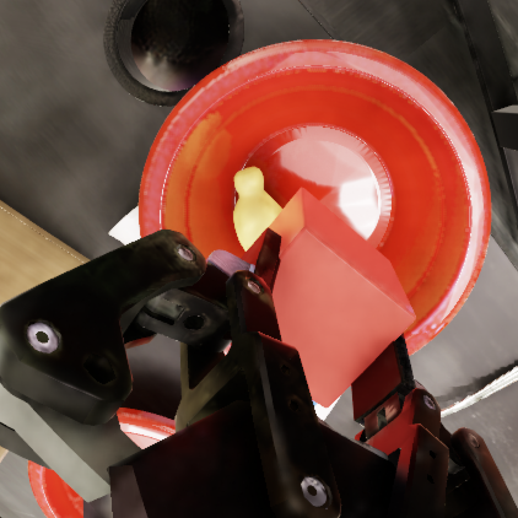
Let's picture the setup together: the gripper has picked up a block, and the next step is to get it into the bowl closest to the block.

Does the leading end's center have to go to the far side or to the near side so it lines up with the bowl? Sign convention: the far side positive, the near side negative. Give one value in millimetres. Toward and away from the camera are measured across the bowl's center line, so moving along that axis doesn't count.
-5.0

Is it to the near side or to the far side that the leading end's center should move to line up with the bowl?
near side

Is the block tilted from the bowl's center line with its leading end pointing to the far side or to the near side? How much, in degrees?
near side, 4.4°

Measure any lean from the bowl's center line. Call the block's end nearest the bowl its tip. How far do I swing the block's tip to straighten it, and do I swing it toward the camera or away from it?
4.4°, away from the camera

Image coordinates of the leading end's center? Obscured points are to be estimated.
[310, 267]

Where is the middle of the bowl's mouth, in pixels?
[315, 230]

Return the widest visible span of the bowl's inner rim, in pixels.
302 px

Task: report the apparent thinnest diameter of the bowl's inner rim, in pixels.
292 px

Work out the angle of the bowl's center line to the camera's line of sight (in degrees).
15.6°

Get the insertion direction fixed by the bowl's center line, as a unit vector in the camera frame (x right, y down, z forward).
[-0.07, -0.24, 0.97]

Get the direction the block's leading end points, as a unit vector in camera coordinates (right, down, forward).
[-0.07, -0.32, 0.95]

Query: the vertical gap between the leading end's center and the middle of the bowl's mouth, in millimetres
37.0 mm

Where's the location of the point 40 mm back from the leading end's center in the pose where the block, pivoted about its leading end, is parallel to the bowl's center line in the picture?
[313, 308]

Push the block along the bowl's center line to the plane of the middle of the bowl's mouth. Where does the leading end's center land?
[309, 241]

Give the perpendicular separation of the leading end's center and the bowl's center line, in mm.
6.2 mm
